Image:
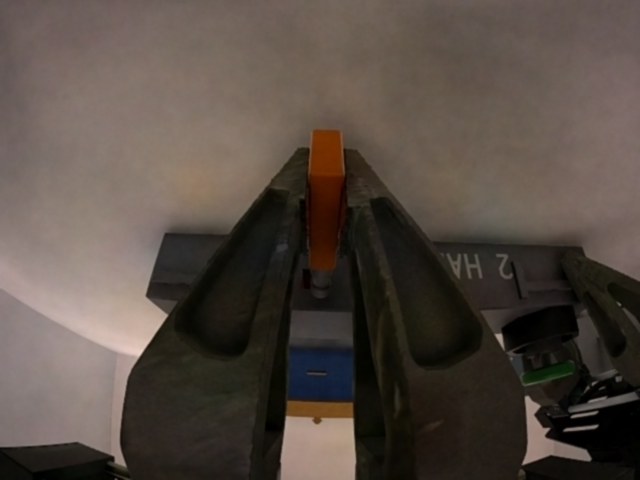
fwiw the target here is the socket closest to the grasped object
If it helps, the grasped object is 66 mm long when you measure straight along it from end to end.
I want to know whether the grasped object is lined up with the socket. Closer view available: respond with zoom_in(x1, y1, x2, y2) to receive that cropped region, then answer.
zoom_in(260, 230, 370, 340)
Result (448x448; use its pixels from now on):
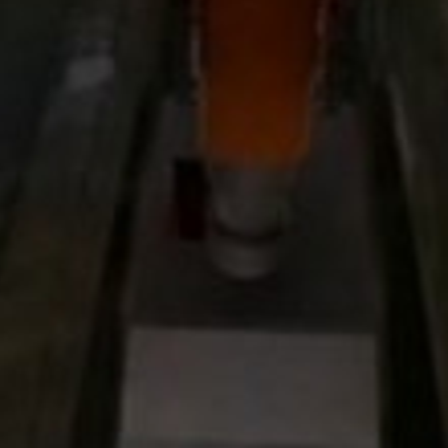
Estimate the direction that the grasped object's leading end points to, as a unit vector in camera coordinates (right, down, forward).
[-0.02, 0.64, 0.77]
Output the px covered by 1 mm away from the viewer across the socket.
8.6
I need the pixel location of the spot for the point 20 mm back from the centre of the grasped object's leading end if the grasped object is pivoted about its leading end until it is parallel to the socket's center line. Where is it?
[246, 150]
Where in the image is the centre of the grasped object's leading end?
[246, 245]
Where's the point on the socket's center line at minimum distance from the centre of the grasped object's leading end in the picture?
[211, 180]
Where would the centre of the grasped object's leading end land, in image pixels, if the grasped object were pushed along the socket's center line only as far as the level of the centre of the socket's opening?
[245, 263]
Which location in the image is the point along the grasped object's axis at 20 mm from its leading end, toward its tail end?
[251, 126]
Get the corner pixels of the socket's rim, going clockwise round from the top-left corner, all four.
[170, 158], [259, 161], [256, 243], [164, 240]
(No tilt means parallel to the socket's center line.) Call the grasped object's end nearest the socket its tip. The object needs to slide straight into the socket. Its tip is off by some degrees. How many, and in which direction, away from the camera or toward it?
7 degrees, toward the camera.
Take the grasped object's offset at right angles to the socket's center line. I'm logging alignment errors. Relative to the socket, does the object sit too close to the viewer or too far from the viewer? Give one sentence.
It sits too close to the viewer.
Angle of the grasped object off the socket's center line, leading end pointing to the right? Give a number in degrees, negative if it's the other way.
-1
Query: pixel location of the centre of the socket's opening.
[212, 200]
